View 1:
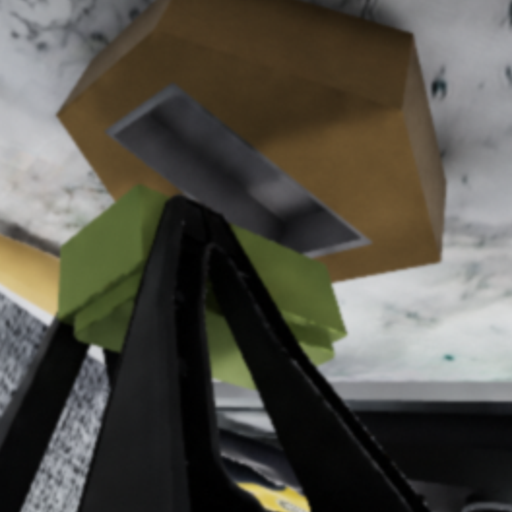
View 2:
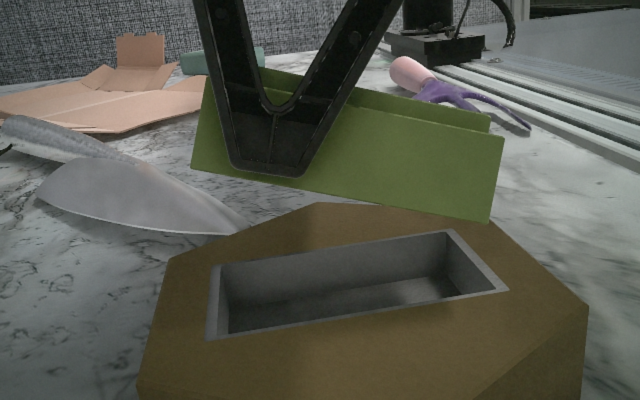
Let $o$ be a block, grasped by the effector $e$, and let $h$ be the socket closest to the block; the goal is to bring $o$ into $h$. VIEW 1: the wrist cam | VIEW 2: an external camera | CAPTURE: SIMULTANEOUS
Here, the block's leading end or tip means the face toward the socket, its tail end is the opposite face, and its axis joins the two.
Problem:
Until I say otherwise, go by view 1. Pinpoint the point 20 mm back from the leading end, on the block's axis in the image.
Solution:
[208, 333]
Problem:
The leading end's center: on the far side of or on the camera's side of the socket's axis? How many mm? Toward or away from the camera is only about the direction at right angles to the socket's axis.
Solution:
far side, 1.0 mm
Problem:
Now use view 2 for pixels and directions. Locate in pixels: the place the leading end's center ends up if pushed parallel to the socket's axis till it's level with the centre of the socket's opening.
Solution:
[342, 281]
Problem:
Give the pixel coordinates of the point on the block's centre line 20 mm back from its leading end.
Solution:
[350, 110]
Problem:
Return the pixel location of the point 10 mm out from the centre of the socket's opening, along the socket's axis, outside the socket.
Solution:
[343, 241]
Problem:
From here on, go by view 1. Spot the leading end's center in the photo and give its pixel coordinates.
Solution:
[197, 255]
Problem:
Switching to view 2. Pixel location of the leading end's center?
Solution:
[334, 194]
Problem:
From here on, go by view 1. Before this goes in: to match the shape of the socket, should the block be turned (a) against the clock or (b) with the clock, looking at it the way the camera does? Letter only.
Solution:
a
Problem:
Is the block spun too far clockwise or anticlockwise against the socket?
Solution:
clockwise
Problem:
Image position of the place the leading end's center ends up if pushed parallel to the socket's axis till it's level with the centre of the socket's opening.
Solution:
[223, 183]
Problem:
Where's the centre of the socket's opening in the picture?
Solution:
[231, 184]
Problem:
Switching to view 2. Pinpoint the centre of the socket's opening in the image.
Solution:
[346, 276]
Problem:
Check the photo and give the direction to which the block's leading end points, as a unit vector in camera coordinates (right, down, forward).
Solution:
[-0.19, 0.98, 0.03]
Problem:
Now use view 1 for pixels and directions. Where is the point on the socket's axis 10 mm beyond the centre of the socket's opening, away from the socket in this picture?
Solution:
[221, 214]
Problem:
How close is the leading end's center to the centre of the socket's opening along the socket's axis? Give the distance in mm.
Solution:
23.3 mm
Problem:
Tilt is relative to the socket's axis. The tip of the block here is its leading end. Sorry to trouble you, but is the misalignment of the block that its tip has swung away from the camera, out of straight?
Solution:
Yes
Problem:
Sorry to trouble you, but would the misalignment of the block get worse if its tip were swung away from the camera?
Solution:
Yes
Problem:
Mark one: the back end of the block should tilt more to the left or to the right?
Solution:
left
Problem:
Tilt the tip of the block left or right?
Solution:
Right
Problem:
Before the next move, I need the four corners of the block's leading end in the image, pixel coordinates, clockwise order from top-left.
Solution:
[59, 246], [138, 182], [326, 264], [241, 310]
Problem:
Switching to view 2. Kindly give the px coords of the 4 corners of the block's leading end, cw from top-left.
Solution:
[189, 168], [207, 170], [440, 214], [488, 225]
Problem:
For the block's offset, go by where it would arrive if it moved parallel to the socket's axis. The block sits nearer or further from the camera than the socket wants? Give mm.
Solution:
Nearer, 2.2 mm.
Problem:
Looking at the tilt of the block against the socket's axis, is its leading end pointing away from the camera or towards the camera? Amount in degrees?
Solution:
towards, 20°
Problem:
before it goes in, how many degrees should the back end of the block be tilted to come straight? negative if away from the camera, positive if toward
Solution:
+20°
